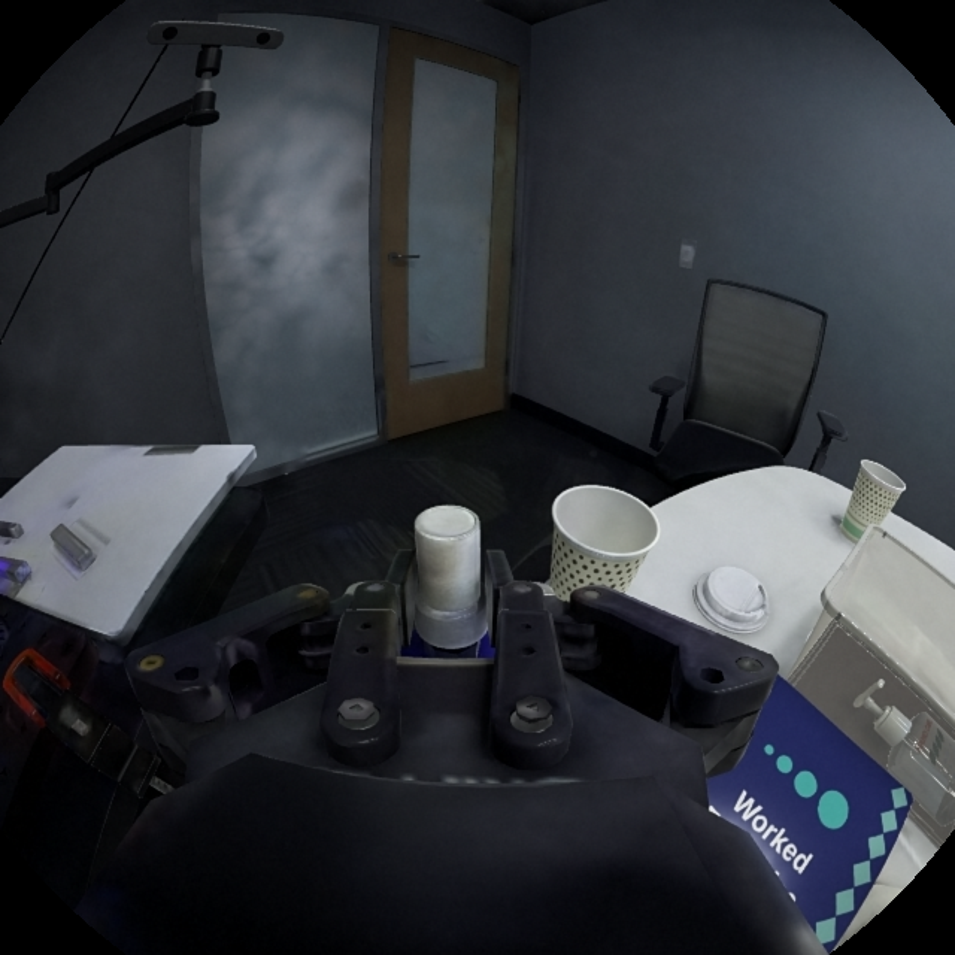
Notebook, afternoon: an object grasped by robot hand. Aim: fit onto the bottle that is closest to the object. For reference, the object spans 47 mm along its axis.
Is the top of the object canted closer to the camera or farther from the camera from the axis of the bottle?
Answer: farther
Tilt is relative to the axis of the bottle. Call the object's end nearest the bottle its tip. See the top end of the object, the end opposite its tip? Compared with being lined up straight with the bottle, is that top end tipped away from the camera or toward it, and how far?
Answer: Away from the camera, 5 degrees.
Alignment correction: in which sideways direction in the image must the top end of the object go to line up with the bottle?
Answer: Right
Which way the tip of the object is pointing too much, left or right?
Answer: It points too much to the right.
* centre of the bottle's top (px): (452, 631)
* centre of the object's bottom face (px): (452, 622)
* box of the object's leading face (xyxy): [415, 597, 489, 649]
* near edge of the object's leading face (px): (452, 649)
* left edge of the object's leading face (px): (415, 622)
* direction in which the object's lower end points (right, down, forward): [0.00, 0.90, 0.43]
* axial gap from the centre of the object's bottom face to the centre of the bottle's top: 5.6 mm
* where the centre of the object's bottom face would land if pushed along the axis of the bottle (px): (452, 630)
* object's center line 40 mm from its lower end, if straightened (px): (451, 544)
